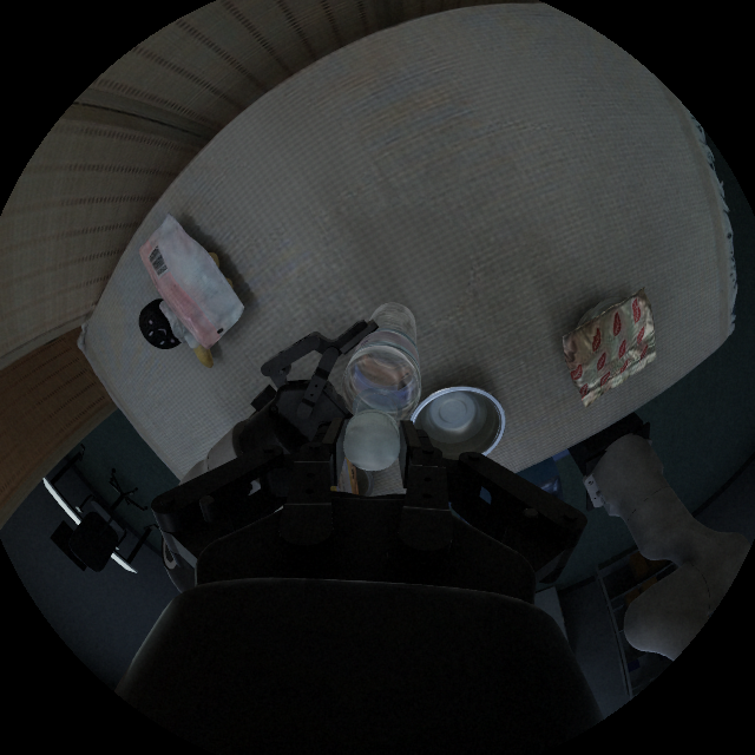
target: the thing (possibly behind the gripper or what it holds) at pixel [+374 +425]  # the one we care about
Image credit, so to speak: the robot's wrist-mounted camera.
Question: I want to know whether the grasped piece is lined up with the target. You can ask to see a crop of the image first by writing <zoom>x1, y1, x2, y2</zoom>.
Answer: <zoom>320, 370, 440, 490</zoom>
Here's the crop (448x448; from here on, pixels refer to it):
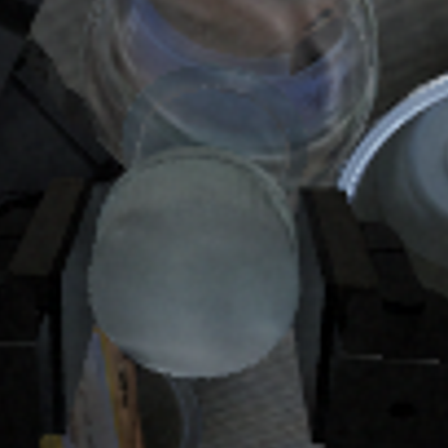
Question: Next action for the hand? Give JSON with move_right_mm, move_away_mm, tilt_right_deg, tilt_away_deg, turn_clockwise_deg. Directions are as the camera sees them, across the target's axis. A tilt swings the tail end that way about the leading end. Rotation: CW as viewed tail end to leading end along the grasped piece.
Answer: {"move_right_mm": 0.2, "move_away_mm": -2.1, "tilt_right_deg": -3, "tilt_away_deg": 10, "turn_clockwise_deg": 0}
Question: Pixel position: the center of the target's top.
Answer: (203, 207)
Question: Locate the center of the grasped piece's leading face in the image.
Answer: (196, 238)
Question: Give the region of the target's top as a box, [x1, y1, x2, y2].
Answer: [124, 139, 284, 269]
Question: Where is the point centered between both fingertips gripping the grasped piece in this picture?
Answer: (195, 262)
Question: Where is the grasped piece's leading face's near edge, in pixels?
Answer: (211, 146)
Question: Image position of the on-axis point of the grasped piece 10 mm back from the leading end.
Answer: (194, 272)
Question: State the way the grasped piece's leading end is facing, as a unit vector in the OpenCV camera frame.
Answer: [0.02, -0.30, 0.95]
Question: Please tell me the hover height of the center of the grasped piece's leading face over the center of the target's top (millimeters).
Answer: 5.2
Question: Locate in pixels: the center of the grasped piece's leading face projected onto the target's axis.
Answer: (199, 228)
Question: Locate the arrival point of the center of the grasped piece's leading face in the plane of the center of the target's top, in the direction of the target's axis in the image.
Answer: (200, 218)
